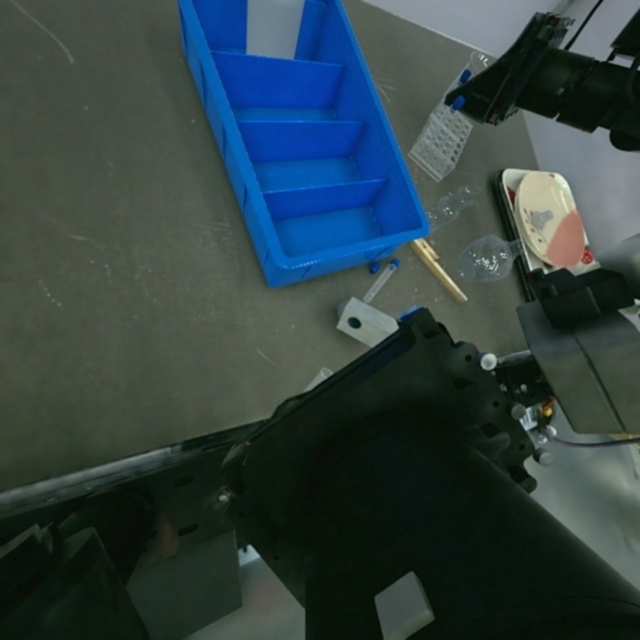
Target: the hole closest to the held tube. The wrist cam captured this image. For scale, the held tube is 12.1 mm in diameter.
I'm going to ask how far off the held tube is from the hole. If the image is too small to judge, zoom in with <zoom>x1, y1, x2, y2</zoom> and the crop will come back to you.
<zoom>290, 310, 390, 410</zoom>
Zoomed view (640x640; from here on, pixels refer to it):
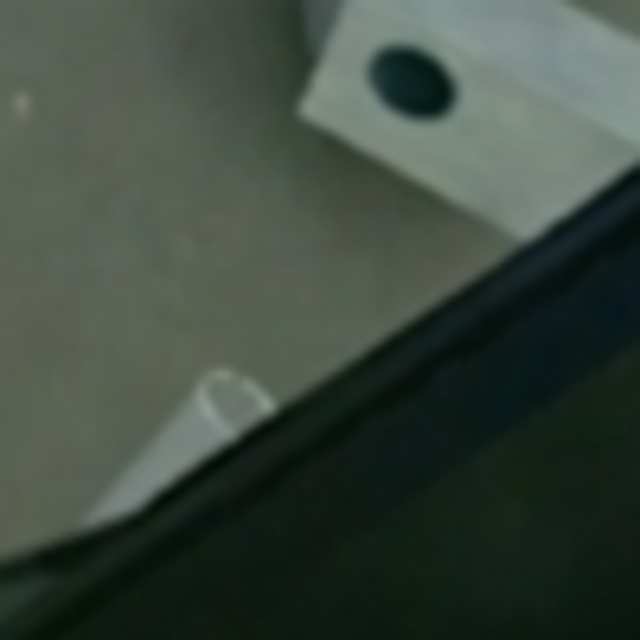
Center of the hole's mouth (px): [412, 83]
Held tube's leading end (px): [238, 406]
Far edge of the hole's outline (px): [396, 109]
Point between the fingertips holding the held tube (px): [83, 620]
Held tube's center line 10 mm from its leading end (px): [199, 453]
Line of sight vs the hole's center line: 44°
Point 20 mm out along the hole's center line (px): [367, 152]
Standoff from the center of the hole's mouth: 78.2 mm
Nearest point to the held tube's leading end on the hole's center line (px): [206, 402]
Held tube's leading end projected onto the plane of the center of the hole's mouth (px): [440, 82]

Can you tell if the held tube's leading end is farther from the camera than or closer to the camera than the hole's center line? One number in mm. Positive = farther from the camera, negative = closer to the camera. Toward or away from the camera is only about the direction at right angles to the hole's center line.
-3.9

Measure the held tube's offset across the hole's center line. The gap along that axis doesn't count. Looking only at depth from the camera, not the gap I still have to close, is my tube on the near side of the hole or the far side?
It's on the near side.

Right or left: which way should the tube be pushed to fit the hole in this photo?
It should be pushed to the left.

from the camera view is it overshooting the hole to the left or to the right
to the right

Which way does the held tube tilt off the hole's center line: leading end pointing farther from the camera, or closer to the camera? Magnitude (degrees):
Unclear from this view: somewhere between 1° closer and 28° farther. A closer look or another angle would help.
